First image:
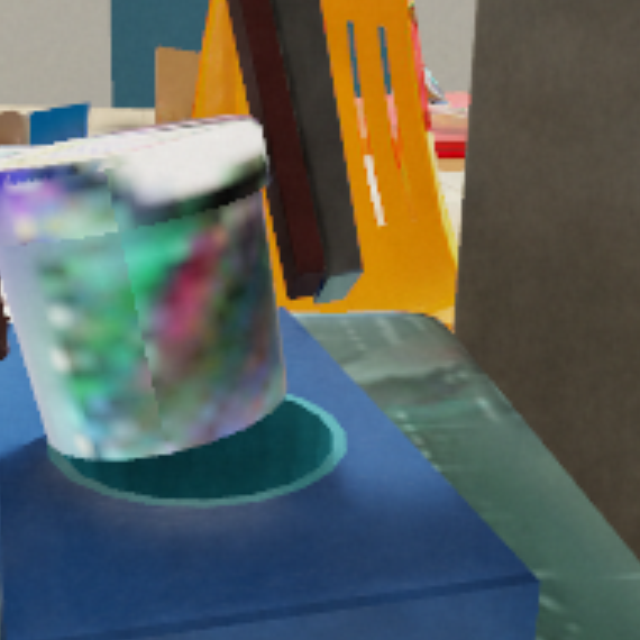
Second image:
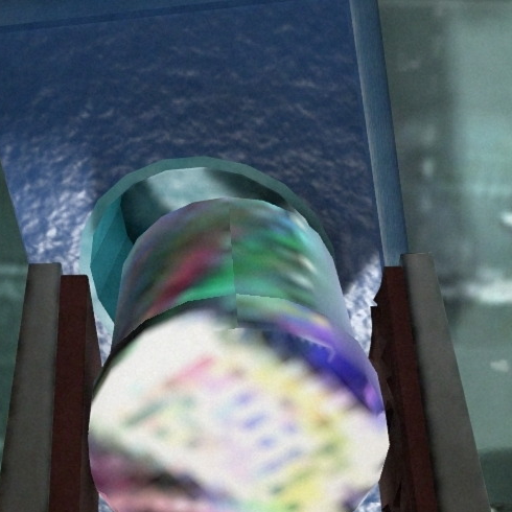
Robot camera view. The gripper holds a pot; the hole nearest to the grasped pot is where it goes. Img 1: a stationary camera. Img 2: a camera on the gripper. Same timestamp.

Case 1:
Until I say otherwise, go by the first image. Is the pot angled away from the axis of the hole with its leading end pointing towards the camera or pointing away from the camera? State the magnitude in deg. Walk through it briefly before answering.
If it were straight, the pot would be seen about 67° from end-on
It's seen about 71° from end-on
Its rear end leans 71 - 67 = 4° away from the camera, so its leading end points towards the camera
Answer: Towards, 4°
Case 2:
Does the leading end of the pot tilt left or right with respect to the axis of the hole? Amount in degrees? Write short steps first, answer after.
Leading end at (168, 407)
30 mm back along its center line: (113, 151)
If it were straight, that would be at (167, 148)
The difference has a component of 53.8 px left
At about 9.31 px/mm, that's 53.8 / 9.31 = 5.8 mm
Its rear end leans asin(5.8 / 30) = 11° that way, so its leading end points right
Answer: Right, 11°
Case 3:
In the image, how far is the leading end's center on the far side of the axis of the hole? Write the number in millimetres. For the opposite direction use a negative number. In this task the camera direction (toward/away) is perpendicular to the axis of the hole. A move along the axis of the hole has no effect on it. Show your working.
The first image: leading end at (168, 407), hole at (198, 435)
The second image: leading end at (228, 289), hole at (207, 274)
Let g be the gap along the axis, d the offset away from the first image's camera, and s the offset to the right in the first image
s ≈ -3.4 mm
In the first image it looks 3.2 mm out along the axis: 0.91 g + 0.41 d + 0.01 s = 3.2
In the second image it looks 0.9 mm out along the axis: 0.54 g + 0.81 d + 0.22 s = 0.9
Solving: g = 3.8 mm, d = -0.5 mm
Answer: -0.5
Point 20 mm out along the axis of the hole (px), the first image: (198, 271)
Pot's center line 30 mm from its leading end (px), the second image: (238, 449)
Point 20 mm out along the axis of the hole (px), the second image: (178, 362)
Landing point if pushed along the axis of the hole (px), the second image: (233, 274)
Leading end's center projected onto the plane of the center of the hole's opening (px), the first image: (168, 437)
